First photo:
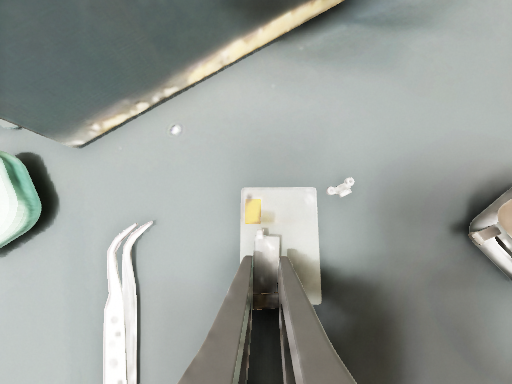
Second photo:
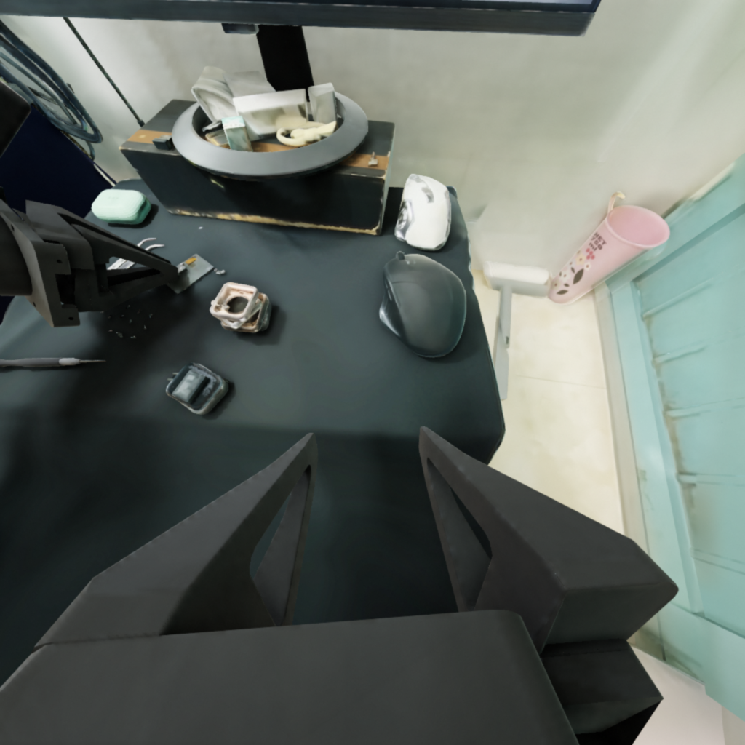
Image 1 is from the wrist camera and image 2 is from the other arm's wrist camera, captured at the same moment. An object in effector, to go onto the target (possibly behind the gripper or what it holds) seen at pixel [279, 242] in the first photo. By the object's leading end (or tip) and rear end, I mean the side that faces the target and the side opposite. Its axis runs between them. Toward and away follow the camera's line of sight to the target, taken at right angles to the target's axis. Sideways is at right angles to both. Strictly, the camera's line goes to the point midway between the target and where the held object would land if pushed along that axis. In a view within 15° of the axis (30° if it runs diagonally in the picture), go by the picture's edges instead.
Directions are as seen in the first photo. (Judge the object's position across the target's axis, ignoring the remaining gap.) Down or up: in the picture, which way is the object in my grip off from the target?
down
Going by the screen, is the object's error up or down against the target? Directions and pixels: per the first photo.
The error is down on the screen.
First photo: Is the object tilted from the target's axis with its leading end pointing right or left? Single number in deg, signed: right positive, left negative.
-1
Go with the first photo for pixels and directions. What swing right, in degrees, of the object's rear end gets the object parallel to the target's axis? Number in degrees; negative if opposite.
-1
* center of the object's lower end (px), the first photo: [265, 269]
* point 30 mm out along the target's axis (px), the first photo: [285, 254]
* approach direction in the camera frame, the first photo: [0.06, 0.16, 0.99]
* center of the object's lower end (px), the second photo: [174, 274]
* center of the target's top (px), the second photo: [187, 272]
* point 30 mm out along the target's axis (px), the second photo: [164, 250]
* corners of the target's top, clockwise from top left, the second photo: [159, 278], [195, 253], [214, 266], [177, 294]
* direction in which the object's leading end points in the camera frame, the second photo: [-0.02, 0.34, 0.94]
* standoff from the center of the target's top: 2.0 mm
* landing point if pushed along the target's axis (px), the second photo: [175, 276]
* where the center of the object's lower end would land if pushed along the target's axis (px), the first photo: [265, 268]
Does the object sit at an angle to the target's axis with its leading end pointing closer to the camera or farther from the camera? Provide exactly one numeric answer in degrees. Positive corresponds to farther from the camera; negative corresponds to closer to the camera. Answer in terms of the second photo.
+1
